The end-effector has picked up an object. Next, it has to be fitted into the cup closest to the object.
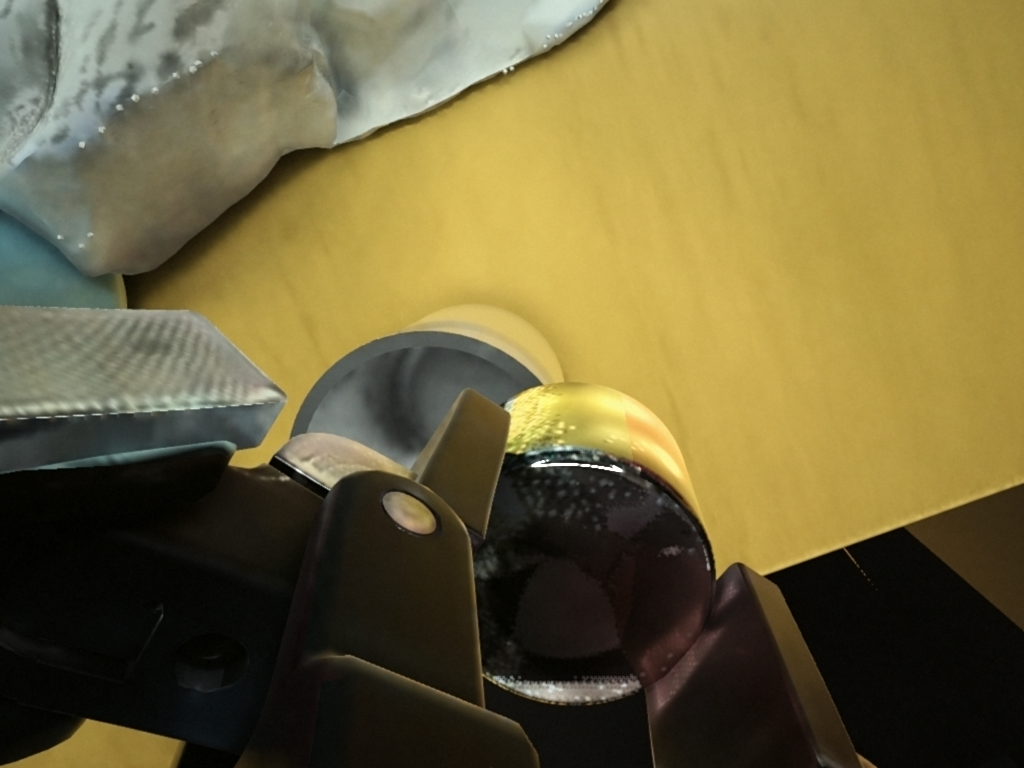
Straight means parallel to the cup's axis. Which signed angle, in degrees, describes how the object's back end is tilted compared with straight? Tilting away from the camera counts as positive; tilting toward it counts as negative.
+4.8°
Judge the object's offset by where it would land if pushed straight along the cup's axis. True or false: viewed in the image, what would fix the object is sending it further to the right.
False
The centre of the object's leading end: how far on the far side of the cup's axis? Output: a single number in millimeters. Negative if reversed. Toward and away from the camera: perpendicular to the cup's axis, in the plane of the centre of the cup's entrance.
-12.1
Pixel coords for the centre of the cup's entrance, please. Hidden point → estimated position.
(431, 476)
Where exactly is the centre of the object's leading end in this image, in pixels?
(571, 489)
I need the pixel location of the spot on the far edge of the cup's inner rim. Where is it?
(403, 594)
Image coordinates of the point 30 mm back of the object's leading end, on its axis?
(571, 584)
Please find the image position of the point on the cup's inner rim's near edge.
(461, 349)
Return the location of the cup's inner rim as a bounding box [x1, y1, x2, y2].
[302, 346, 562, 598]
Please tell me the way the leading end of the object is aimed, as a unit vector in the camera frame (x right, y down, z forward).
[0.07, -0.27, 0.96]
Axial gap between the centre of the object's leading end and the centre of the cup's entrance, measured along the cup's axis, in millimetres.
23.4 mm
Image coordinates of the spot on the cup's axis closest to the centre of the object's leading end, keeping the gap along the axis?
(409, 519)
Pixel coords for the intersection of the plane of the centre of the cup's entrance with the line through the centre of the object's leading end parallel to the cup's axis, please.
(569, 450)
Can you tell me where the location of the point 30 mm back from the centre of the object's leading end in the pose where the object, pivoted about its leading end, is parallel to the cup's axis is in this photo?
(574, 566)
